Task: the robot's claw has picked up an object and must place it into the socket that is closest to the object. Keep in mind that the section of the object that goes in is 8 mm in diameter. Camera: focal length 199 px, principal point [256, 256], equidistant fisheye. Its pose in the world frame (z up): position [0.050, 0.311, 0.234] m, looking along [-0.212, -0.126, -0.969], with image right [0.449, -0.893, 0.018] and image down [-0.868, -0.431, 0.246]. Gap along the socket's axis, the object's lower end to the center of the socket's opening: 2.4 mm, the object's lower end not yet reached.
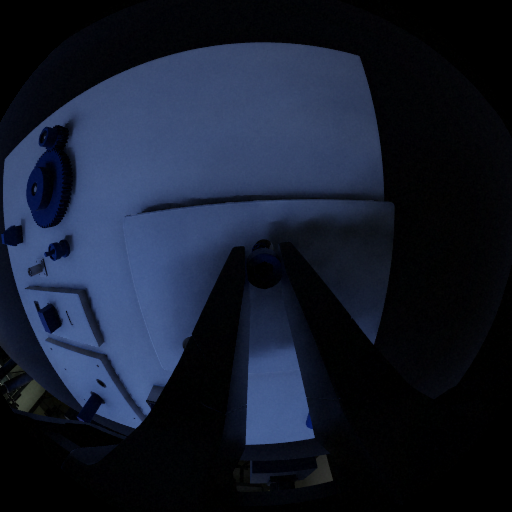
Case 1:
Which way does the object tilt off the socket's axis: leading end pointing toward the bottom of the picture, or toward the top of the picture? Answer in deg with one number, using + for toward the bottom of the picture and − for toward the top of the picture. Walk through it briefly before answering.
Leading end at [260, 250]
20 mm back along its center line: [263, 264]
If it were straight, that would be at [262, 262]
The difference has a component of 1.7 px toward the bottom of the picture
At about 2.62 px/mm, that's 1.7 / 2.62 = 0.6 mm
Its back end leans asin(0.6 / 20) = 2° that way, so its leading end points toward the top of the picture
=> -2
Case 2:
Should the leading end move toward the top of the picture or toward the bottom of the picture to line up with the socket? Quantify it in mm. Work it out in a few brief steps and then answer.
Leading end at [260, 250], socket at [263, 248]
Gap along the axis ≈ 2.4 mm
Pushed straight in, it lands at [260, 249]
Its miss has a component of 0.5 px toward the bottom of the picture
Scale that way ≈ 2.06 px/mm
Offset = 0.5 / 2.06 = 0.2 mm
=> 0.2 mm up
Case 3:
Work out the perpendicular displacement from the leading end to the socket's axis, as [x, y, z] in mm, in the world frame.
[1.0, -1.4, 0.0]
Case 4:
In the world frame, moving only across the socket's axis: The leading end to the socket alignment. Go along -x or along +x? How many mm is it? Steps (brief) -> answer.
Move right ≈ 1.7 mm, along [0.45, -0.89, 0.00]
Move toward the bottom of the picture ≈ -0.2 mm, along [-0.89, -0.45, 0.00]
x: 1.7 × 0.45 + -0.2 × -0.89 = 0.9 mm
=> 0.9 mm +x
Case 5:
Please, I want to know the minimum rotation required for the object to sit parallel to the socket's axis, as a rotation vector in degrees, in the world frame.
[-1, 2, 0]
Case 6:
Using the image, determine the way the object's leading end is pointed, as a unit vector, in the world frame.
[0.03, 0.02, -1.00]
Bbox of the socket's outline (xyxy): [254, 239, 273, 257]
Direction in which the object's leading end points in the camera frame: [-0.02, -0.28, 0.96]
